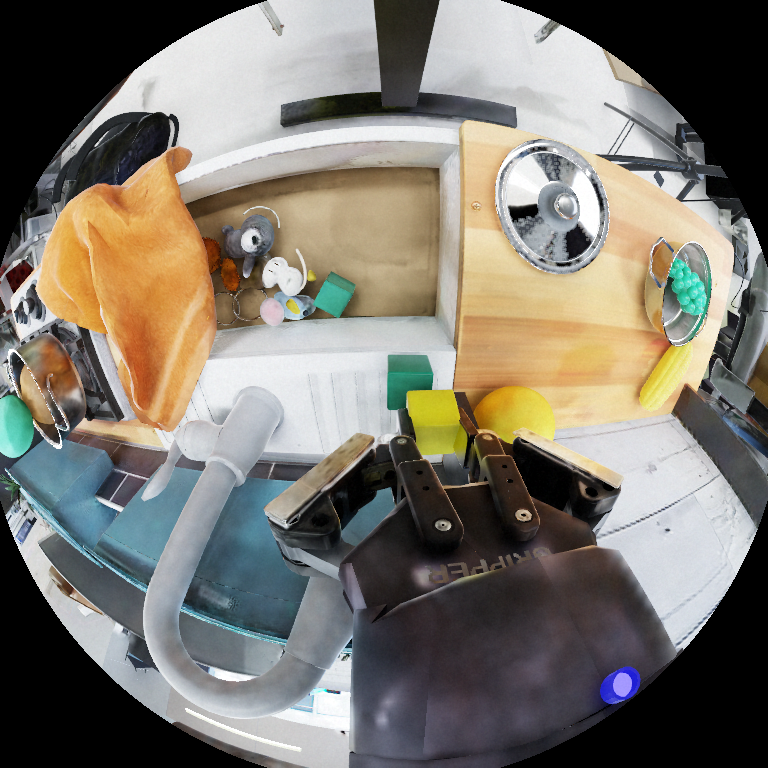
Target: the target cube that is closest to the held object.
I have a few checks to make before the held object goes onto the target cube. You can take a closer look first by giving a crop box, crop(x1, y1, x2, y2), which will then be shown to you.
crop(350, 310, 500, 460)
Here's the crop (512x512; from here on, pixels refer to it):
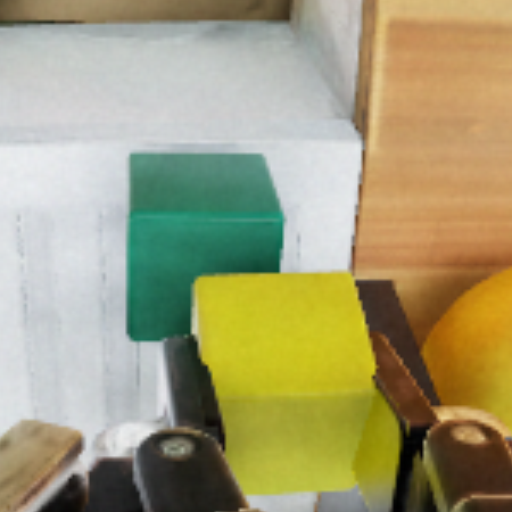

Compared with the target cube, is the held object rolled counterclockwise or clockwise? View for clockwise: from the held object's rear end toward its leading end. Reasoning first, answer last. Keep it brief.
Across its leading end, its midline runs from (191, 328) to (341, 323)
Matched to the target cube, that would run from (191, 326) to (341, 325)
So it's rolled about 2° counterclockwise
Answer: counterclockwise

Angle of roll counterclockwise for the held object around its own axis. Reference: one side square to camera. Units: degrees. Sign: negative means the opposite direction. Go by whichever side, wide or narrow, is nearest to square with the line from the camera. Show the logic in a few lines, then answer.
Across its leading end, its midline runs from (191, 328) to (341, 323)
Square to the camera, that would run from (192, 339) to (342, 313)
So it's rolled about 11° clockwise
Answer: -11

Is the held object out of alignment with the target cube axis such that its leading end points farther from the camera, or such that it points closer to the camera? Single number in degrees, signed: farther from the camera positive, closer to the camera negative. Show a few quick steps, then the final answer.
If it were straight, the held object would be seen about 37° from end-on
It's seen about 47° from end-on
Its rear end leans 47 - 37 = 10° farther from the camera, so its leading end points closer to the camera
Answer: -10

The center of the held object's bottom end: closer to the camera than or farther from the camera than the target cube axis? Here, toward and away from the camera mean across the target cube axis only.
farther
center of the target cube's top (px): (204, 284)
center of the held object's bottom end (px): (267, 326)
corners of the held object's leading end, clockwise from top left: (193, 271), (352, 266), (331, 374), (189, 380)
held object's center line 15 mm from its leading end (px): (277, 386)
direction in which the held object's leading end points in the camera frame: [-0.01, -0.67, 0.75]
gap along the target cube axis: 5.0 mm
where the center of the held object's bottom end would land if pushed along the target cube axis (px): (264, 311)
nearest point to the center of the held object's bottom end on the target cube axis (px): (206, 299)
